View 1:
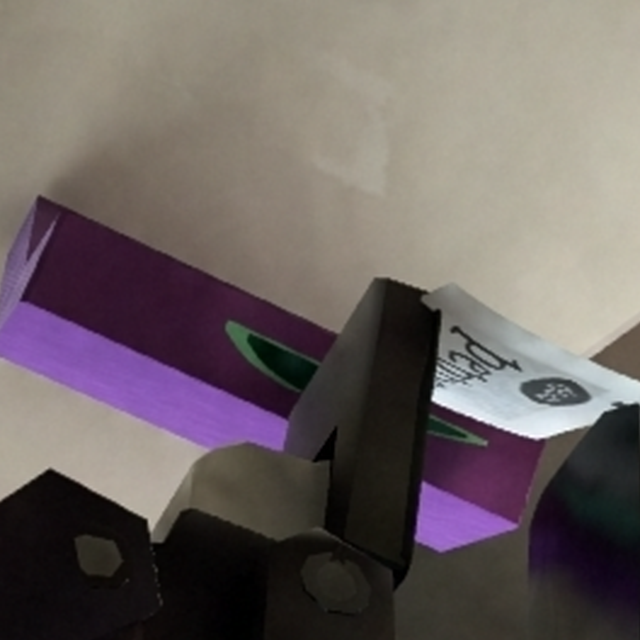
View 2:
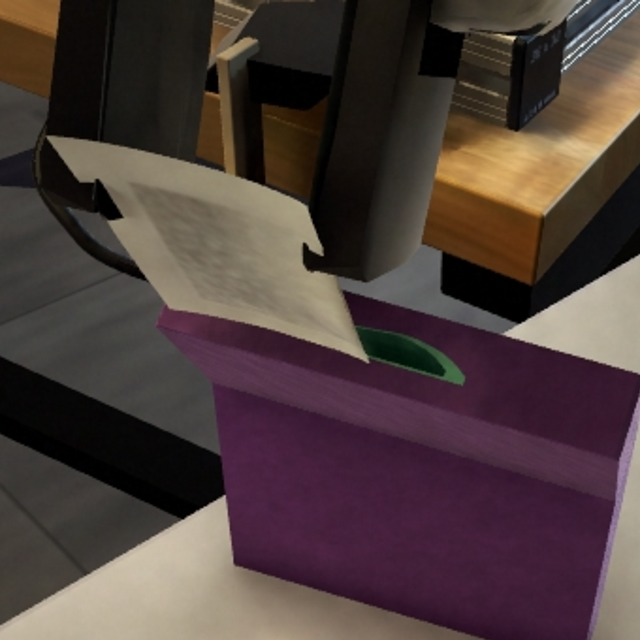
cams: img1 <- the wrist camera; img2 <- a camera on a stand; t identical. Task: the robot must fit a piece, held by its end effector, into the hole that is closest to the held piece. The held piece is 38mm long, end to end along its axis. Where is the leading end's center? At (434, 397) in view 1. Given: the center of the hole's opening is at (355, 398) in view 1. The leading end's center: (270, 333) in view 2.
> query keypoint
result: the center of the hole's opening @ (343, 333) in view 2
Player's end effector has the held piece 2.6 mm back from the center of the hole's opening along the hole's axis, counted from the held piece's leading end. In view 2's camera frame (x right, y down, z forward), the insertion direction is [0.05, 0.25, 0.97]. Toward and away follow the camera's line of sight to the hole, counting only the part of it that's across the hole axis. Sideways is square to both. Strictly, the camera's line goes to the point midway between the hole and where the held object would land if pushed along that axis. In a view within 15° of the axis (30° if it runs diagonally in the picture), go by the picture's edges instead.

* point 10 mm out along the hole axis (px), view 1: (386, 380)
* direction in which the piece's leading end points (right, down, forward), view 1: [-0.38, 0.16, 0.91]
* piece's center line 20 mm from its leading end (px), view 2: (227, 255)
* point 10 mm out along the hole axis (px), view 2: (326, 304)
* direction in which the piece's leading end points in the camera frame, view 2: [0.02, 0.32, 0.95]
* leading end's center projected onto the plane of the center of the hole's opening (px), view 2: (275, 340)
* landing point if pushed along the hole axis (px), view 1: (425, 401)
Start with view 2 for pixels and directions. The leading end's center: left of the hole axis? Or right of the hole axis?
left
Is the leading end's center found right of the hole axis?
no
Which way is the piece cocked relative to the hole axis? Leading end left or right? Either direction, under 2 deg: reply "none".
none
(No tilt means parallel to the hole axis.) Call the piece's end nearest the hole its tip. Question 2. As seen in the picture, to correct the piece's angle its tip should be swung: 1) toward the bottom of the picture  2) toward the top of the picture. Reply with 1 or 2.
2
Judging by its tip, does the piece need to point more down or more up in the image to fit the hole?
up
